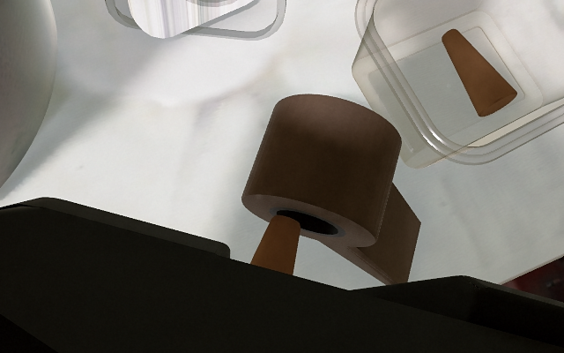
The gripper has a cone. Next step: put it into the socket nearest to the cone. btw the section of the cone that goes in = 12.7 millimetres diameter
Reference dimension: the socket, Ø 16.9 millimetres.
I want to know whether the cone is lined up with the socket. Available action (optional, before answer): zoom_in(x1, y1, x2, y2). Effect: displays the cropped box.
zoom_in(210, 150, 380, 320)
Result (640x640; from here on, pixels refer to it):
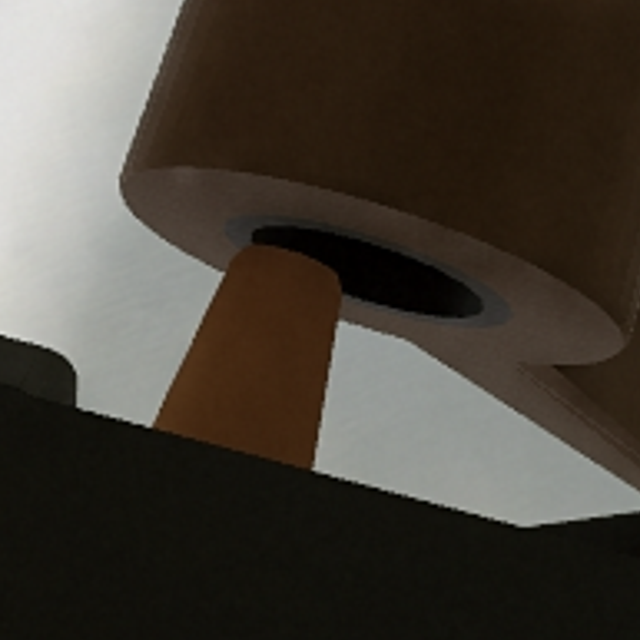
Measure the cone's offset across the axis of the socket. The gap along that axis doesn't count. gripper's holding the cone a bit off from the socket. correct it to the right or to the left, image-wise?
to the right
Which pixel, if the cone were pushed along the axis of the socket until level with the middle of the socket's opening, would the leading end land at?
(300, 233)
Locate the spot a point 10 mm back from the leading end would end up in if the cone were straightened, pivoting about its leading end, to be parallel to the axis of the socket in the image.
(245, 403)
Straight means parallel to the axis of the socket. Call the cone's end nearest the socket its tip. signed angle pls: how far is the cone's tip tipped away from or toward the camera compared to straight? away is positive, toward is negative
+2°
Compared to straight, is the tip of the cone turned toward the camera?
No
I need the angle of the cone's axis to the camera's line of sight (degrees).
75
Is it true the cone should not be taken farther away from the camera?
No
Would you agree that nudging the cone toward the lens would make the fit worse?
Yes
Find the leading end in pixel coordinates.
(291, 260)
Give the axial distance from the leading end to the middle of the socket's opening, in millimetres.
1.9
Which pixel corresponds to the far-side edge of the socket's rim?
(355, 298)
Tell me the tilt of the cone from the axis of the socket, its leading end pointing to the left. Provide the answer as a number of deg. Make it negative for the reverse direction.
1
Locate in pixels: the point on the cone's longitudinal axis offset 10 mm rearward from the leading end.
(246, 402)
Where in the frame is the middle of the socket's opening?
(366, 273)
